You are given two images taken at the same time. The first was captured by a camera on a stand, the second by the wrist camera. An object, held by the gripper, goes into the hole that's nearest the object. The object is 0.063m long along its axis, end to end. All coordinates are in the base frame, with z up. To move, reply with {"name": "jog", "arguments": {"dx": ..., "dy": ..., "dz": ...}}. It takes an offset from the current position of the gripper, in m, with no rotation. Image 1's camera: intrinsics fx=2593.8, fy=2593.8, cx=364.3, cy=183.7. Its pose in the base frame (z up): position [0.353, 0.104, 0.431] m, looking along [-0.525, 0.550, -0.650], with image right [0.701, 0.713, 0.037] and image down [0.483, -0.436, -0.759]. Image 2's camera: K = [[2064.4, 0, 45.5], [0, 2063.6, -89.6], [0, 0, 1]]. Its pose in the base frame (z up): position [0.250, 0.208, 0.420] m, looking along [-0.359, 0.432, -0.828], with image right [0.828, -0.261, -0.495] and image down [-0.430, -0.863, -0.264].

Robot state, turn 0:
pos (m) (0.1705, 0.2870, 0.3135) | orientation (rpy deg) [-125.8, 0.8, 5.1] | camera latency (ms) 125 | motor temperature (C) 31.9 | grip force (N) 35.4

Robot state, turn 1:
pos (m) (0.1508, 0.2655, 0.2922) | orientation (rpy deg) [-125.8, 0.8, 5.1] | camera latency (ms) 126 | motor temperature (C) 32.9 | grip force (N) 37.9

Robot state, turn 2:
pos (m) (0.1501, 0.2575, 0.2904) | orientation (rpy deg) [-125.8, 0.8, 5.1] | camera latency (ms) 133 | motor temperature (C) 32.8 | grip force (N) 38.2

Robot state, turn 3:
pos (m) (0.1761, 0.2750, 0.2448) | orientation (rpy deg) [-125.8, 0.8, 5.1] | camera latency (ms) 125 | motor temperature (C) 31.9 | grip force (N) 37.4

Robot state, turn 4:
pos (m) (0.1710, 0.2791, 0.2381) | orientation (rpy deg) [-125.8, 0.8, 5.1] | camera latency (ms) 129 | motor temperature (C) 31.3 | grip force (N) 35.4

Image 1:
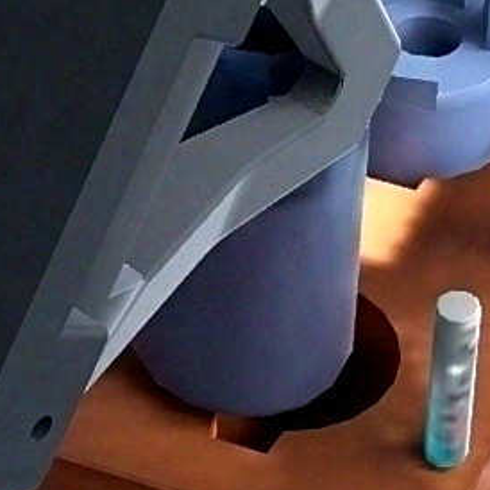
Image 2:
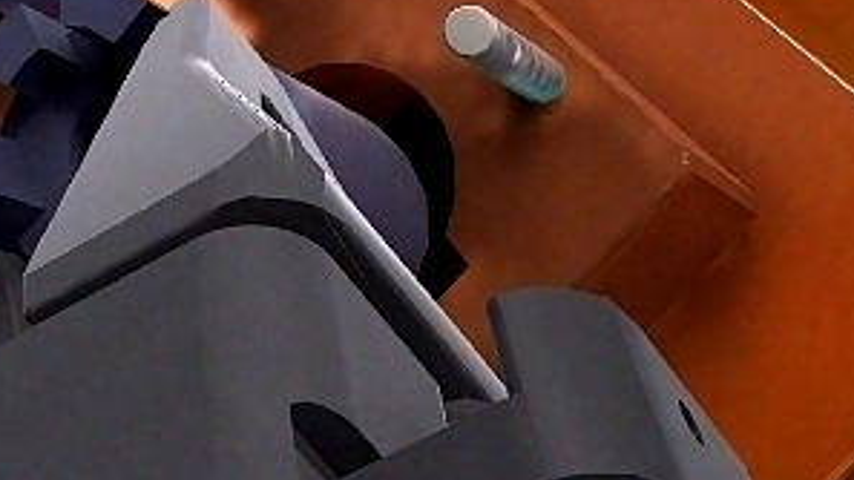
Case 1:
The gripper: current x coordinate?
0.1710 m
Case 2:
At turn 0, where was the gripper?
(0.1705, 0.2870, 0.3135)
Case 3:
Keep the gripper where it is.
{"name": "jog", "arguments": {"dx": 0.0000, "dy": 0.0000, "dz": 0.0000}}
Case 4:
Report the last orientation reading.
[-125.8, 0.8, 5.1]
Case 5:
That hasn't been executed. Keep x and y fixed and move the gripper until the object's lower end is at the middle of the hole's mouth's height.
{"name": "jog", "arguments": {"dx": 0.0000, "dy": 0.0000, "dz": -0.0017}}
